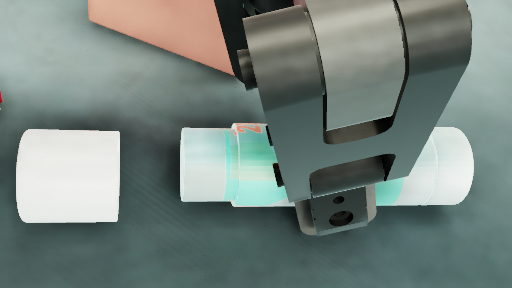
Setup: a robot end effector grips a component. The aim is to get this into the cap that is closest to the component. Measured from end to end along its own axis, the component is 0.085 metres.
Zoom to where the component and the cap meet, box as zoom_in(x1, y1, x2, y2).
zoom_in(30, 10, 290, 270)
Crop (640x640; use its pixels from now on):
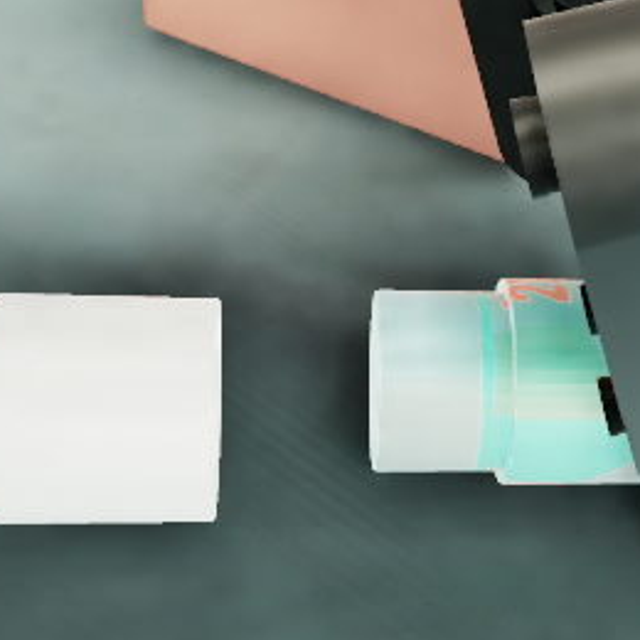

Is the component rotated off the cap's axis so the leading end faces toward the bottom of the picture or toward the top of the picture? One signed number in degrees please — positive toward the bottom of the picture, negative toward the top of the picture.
0
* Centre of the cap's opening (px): (217, 409)
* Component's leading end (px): (373, 380)
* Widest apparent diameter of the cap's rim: 195 px
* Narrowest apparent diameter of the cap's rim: 7 px
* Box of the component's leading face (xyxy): [369, 290, 378, 471]
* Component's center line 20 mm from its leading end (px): (541, 381)
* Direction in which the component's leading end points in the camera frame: [-0.98, -0.01, -0.18]
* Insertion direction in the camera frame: [-0.98, -0.02, -0.21]

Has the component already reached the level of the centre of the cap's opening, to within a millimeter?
No
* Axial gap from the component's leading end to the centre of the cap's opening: 17.5 mm
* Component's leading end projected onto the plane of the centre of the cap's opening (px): (219, 378)
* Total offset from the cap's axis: 7.0 mm
